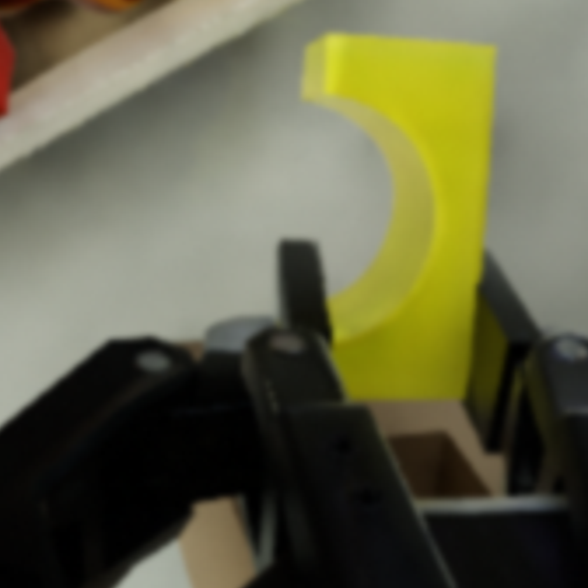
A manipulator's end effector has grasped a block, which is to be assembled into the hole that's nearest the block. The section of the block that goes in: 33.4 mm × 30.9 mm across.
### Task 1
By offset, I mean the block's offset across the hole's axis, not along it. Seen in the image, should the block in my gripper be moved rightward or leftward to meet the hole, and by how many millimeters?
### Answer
Rightward, 8 mm
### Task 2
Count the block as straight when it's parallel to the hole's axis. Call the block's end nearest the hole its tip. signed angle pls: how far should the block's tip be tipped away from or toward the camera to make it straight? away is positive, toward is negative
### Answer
+10°
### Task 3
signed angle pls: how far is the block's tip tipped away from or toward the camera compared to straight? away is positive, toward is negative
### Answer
-10°
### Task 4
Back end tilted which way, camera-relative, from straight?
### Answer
Away from the camera.
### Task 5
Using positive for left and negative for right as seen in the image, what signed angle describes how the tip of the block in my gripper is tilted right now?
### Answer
-2°
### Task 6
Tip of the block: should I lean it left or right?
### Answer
Left.
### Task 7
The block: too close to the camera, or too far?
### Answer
Too close
